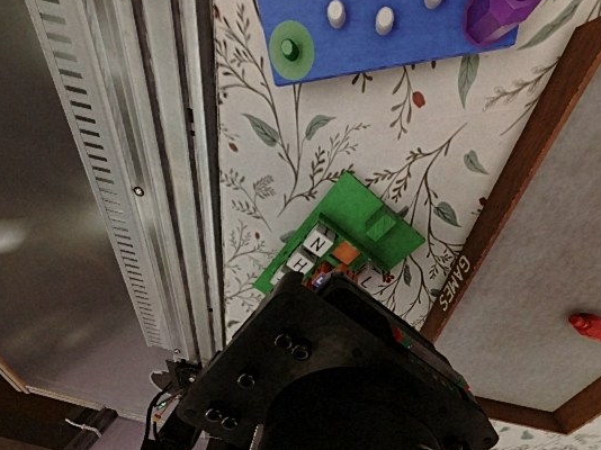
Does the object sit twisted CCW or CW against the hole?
It sits twisted 7.4° CW.
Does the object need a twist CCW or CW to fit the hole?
It needs a 7.4° twist CCW.
